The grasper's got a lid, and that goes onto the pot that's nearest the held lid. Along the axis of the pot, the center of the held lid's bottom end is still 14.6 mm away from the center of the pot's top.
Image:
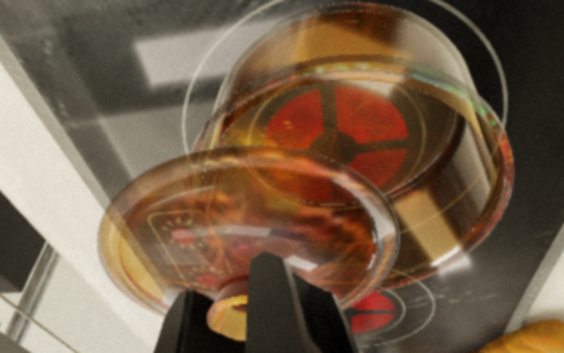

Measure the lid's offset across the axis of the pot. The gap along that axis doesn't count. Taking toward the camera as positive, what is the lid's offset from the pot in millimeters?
-8 mm

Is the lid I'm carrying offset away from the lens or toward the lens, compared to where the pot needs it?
It's offset away from the lens.

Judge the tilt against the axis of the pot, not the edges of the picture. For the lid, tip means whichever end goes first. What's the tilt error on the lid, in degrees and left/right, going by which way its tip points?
7° left

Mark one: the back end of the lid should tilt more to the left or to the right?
left

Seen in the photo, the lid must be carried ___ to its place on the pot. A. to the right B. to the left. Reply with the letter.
A

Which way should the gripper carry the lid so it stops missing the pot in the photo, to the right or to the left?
It should carry it to the right.
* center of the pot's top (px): [337, 209]
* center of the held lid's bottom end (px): [248, 260]
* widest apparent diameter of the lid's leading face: 300 px
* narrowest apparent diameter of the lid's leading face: 182 px
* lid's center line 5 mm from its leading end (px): [248, 274]
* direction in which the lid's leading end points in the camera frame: [-0.01, -0.83, 0.56]
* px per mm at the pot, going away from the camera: 2.5
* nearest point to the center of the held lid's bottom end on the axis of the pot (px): [337, 249]
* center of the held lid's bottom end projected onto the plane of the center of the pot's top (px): [253, 222]
